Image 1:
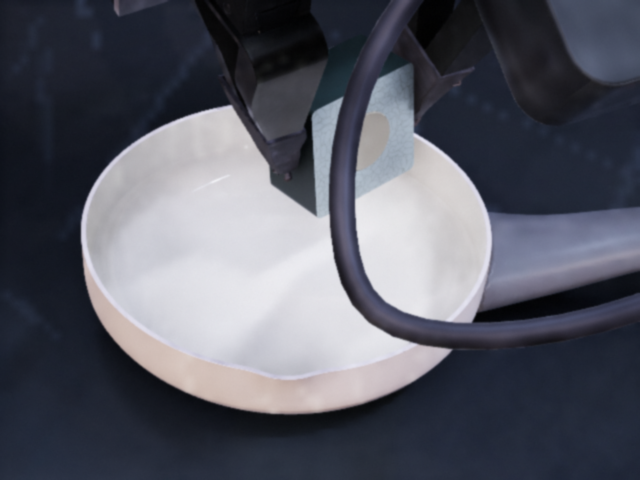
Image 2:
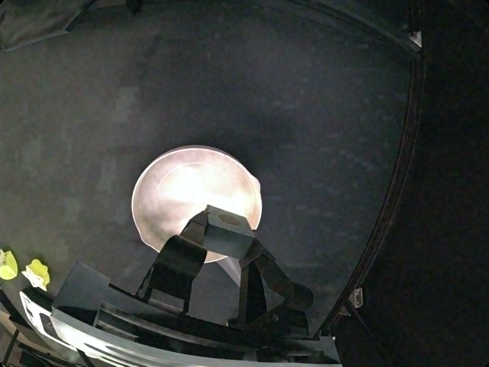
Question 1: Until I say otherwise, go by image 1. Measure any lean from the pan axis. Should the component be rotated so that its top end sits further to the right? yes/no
yes

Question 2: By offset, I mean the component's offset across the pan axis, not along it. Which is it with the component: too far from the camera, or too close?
Too far from the camera, 17.8 mm.

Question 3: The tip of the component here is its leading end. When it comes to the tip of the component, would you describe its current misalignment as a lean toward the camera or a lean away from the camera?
Toward

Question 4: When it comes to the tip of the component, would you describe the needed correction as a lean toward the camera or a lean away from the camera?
Away

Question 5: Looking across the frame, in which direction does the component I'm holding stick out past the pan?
To the right.

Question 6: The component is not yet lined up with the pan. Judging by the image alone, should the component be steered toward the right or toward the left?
Toward the left

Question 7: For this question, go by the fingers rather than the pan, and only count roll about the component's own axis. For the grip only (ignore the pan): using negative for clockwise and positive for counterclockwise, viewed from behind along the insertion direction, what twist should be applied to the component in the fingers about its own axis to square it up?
-9.4°

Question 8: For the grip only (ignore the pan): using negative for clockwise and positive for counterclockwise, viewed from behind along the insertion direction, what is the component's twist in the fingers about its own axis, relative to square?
9.4°

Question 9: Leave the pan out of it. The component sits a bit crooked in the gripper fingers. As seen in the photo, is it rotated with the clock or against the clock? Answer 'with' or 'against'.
against
